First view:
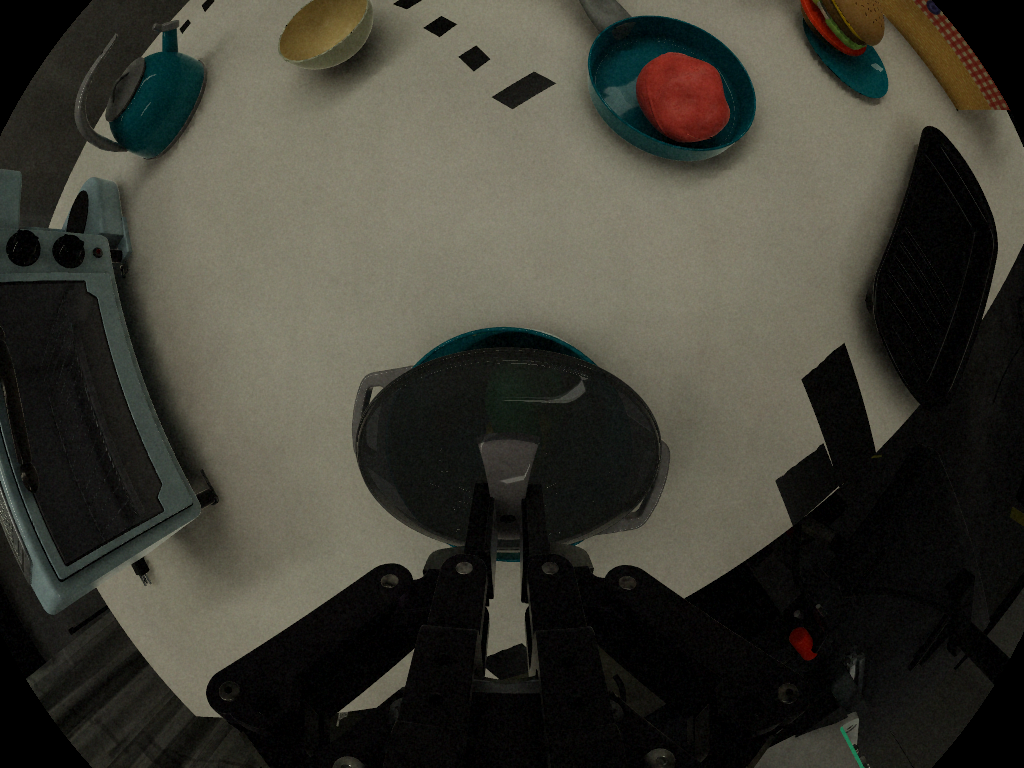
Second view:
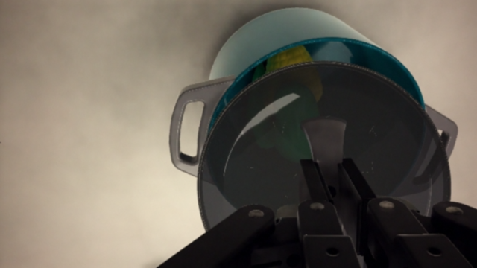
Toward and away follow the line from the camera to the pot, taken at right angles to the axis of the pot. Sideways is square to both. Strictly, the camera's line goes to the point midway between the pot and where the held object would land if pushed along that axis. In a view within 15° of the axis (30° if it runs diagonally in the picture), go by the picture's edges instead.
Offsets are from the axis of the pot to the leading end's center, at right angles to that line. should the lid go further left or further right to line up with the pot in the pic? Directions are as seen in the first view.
further left

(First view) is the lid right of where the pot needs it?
yes

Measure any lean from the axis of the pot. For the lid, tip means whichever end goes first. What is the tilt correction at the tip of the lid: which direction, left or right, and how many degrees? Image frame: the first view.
Right, 13°

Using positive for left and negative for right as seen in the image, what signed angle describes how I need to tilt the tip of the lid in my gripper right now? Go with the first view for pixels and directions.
-13°

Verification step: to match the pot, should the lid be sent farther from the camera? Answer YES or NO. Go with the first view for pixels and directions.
YES

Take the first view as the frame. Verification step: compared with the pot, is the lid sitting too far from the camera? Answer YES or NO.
NO

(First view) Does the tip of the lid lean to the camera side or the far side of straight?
It leans to the camera side, by 27°.
